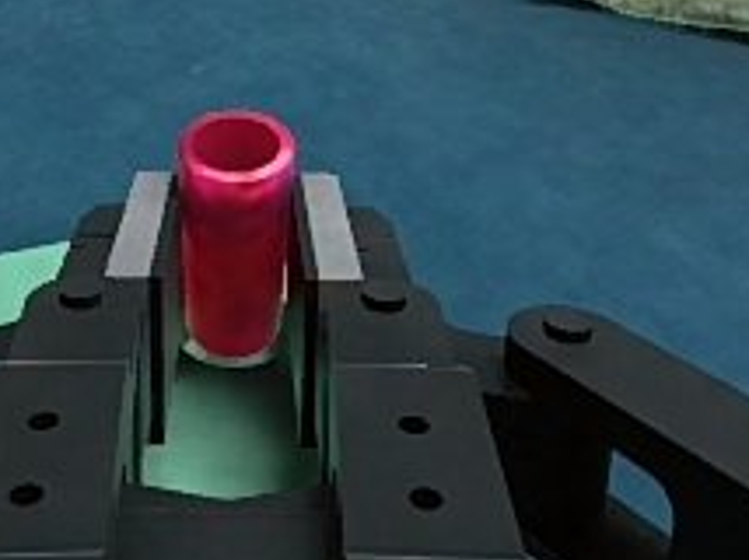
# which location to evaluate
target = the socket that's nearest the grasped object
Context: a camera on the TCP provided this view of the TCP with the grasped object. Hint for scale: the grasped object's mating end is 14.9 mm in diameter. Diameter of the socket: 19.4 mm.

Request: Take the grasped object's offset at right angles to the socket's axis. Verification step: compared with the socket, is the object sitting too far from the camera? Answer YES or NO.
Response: NO
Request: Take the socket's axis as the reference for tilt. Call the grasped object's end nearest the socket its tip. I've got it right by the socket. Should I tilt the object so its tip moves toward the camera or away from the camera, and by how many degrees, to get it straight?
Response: Tip toward the camera, 4°
